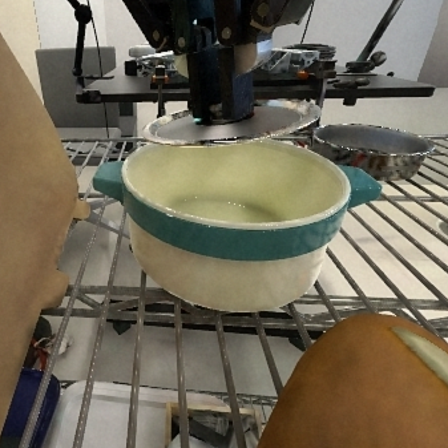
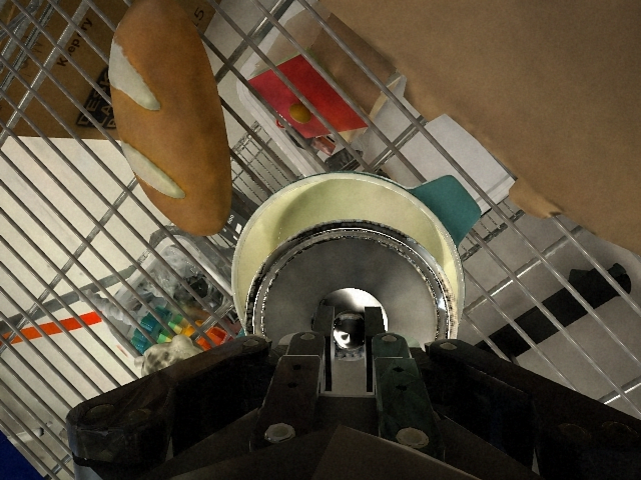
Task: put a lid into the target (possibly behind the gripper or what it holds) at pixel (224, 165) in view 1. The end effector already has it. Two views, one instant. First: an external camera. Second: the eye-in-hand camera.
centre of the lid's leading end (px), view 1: (223, 124)
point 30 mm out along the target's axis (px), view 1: (229, 116)
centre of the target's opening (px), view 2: (340, 292)
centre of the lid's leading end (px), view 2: (348, 321)
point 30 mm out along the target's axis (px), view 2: (330, 315)
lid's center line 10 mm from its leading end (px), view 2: (349, 330)
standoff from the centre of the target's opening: 22.4 mm
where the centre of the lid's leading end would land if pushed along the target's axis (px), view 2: (354, 304)
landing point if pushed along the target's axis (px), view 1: (220, 158)

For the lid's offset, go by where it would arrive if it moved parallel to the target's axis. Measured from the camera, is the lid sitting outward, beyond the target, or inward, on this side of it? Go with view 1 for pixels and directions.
Outward

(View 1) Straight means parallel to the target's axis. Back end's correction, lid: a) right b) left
a

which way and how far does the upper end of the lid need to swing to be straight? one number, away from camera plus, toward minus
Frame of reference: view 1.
-1.7°

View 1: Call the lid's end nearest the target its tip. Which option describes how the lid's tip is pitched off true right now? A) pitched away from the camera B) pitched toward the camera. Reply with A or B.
B

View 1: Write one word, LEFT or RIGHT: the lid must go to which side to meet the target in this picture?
RIGHT

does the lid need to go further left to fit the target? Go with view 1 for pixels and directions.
no

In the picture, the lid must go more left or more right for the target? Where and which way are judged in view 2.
More left

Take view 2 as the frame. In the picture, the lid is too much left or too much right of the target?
Too much right
